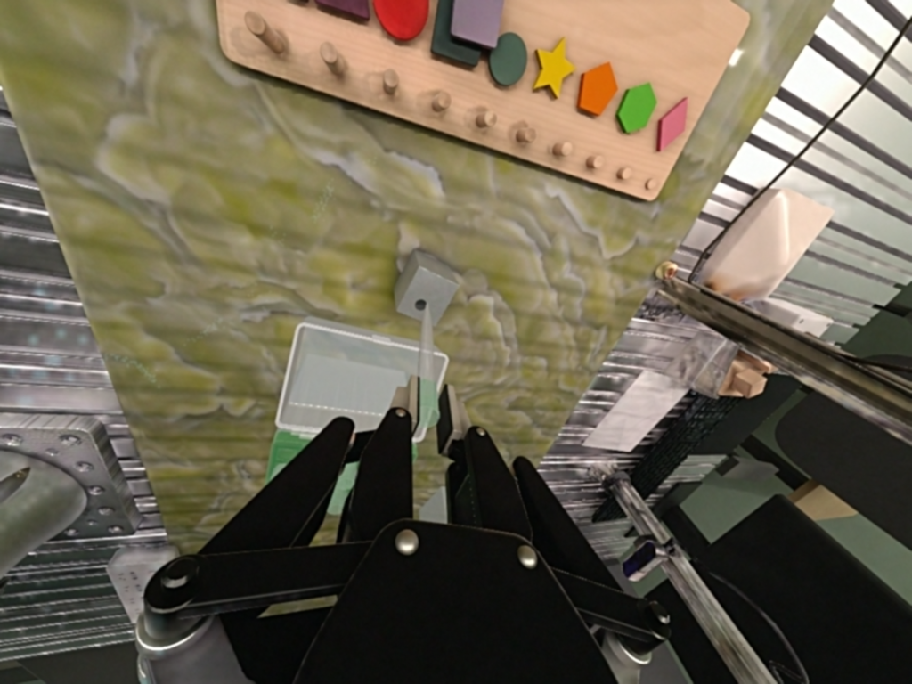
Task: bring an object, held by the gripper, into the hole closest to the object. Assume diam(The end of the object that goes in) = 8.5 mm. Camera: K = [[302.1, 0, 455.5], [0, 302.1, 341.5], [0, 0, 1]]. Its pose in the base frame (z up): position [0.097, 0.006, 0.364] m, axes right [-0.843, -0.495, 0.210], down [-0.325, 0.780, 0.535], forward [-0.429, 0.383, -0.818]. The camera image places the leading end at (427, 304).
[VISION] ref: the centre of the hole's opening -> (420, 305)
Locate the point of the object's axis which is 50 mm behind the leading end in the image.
(426, 328)
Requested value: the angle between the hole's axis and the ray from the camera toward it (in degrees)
26°
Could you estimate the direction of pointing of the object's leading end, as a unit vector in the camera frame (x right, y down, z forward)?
[-0.08, -0.50, 0.86]
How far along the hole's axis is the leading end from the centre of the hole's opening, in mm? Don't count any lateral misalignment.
1.3 mm
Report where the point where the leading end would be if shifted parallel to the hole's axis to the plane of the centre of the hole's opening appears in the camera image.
(427, 303)
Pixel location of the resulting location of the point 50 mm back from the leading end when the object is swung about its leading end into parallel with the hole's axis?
(435, 330)
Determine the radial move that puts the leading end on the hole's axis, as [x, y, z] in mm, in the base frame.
[4.7, 3.9, 0.0]
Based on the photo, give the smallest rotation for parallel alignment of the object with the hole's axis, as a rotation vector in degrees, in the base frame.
[1, -8, 0]
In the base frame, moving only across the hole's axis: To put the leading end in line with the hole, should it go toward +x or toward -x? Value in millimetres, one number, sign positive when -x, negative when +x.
-4.7
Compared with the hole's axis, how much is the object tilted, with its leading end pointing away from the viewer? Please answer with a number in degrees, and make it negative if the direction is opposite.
+5
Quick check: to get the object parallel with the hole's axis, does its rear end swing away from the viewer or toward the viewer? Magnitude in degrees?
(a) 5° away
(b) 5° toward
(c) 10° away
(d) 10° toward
a
